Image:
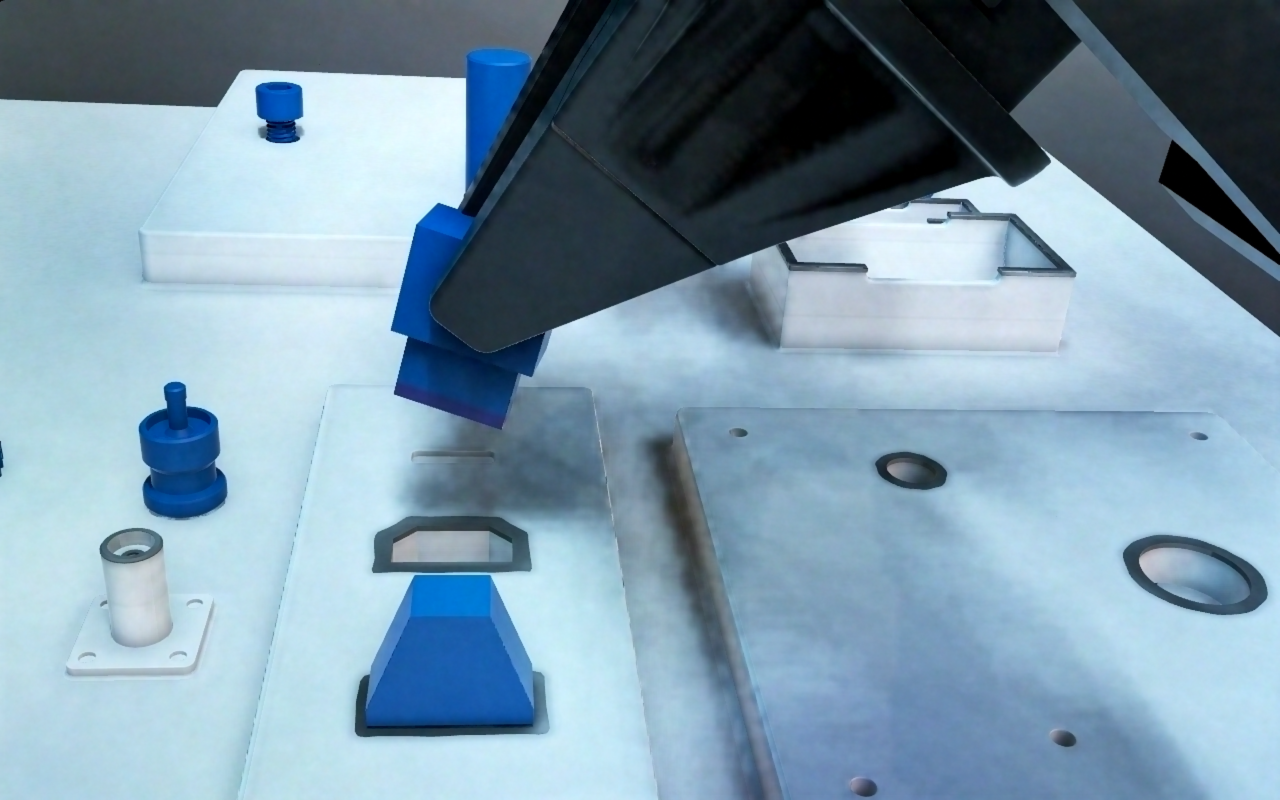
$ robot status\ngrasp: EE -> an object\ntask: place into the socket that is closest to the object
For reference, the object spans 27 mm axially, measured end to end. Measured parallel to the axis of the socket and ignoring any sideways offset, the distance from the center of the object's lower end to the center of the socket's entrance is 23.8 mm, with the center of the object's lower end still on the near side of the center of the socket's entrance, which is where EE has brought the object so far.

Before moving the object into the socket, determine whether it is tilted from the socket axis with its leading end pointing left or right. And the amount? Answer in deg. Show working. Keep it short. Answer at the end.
Leading end at (453, 401)
10 mm back along its center line: (470, 342)
If it were straight, that would be at (454, 340)
The difference has a component of 16.0 px right
At about 6.97 px/mm, that's 16.0 / 6.97 = 2.3 mm
Its top leans asin(2.3 / 10) = 13° that way, so its leading end points left
Answer: left, 13°

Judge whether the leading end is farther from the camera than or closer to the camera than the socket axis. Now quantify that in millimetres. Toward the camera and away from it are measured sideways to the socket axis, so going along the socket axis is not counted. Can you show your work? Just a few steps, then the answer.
Leading end at (453, 401), socket at (453, 543)
Gap along the axis ≈ 23.8 mm
Pushed straight in, it lands at (453, 536)
Its miss has a component of 7.5 px farther from the camera
Scale that way ≈ 3.58 px/mm
Offset = 7.5 / 3.58 = 2.1 mm
Answer: farther, 2.1 mm

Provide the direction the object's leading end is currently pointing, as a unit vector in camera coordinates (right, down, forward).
[-0.29, 0.86, 0.41]

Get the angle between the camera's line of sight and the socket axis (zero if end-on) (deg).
56°
